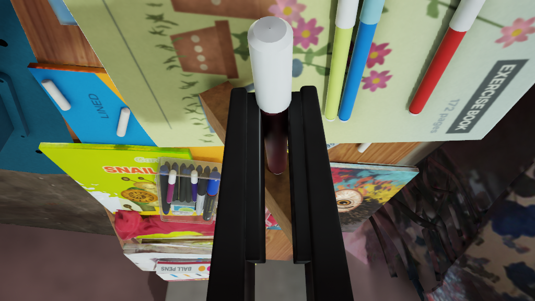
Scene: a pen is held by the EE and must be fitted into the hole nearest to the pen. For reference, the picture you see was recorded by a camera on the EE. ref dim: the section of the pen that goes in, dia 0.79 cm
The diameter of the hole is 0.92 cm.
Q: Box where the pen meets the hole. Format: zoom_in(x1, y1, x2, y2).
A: zoom_in(230, 110, 330, 210)
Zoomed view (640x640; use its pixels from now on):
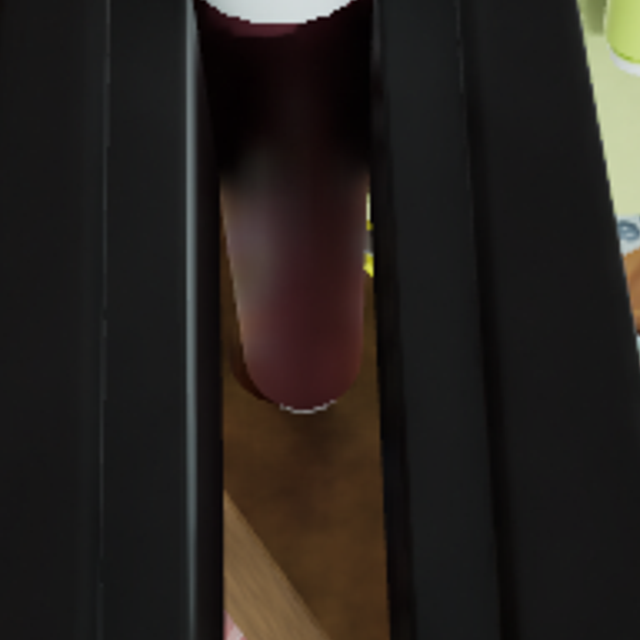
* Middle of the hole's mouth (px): [291, 350]

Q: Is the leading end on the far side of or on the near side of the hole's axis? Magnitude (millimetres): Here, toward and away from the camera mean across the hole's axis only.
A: 3.4 mm to the near side

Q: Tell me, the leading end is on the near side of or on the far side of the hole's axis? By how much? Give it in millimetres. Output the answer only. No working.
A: 3.4 mm to the near side

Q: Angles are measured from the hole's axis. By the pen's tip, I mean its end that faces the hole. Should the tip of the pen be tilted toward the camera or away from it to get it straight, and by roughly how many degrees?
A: Toward the camera, 14°

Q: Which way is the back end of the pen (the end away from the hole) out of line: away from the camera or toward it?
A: Toward it
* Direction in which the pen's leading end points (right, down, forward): [0.05, 0.35, 0.94]
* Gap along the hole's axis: 2.2 mm
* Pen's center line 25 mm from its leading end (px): [297, 250]

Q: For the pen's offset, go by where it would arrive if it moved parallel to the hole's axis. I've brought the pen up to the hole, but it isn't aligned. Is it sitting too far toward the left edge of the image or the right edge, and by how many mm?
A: The right edge, 0.9 mm

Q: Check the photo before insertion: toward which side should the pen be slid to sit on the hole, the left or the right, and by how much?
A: The left, 0.9 mm
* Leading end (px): [304, 374]
